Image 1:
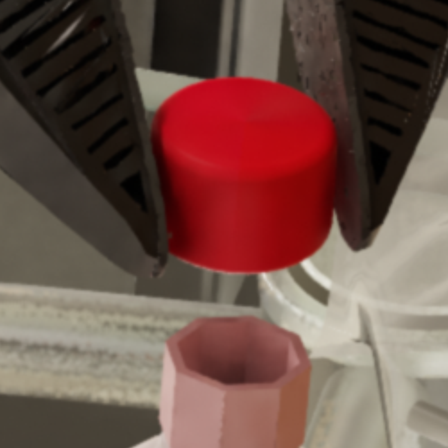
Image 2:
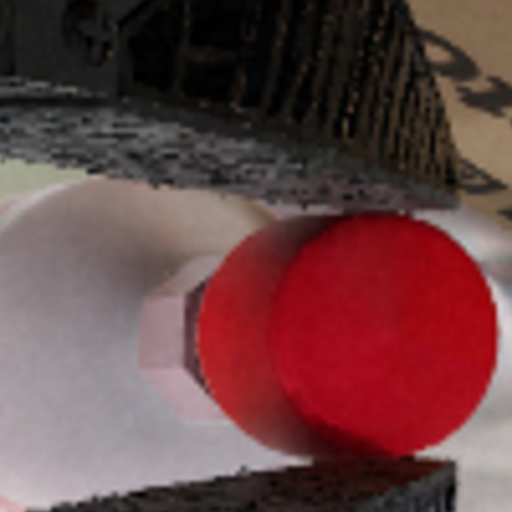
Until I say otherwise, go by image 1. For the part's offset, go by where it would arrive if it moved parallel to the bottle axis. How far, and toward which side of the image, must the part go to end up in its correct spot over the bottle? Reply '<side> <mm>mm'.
right 1.7mm
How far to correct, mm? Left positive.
-1.7 mm
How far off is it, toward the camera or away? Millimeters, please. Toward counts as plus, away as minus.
-2.8 mm
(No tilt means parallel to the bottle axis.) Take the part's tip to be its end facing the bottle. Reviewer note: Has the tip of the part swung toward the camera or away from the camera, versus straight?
The tip has swung 3.9° away from the camera.
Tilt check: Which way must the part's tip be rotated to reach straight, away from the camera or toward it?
The tip must be rotated 3.9° toward the camera.
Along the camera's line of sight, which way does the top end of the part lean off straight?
Toward the camera
